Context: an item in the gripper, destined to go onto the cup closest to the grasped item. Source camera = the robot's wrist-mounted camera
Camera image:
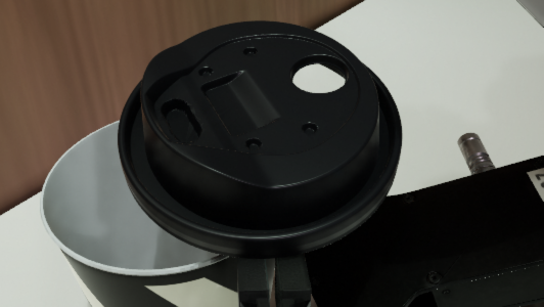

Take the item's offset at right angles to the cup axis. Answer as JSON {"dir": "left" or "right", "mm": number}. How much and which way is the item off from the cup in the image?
{"dir": "right", "mm": 32.4}
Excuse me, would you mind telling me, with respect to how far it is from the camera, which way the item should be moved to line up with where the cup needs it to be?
Farther from the camera
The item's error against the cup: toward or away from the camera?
Toward
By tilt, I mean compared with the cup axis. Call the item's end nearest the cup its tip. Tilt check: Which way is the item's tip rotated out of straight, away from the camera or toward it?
The tip is rotated 13° away from the camera.
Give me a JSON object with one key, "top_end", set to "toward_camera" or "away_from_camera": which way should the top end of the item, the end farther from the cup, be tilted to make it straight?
{"top_end": "away_from_camera"}
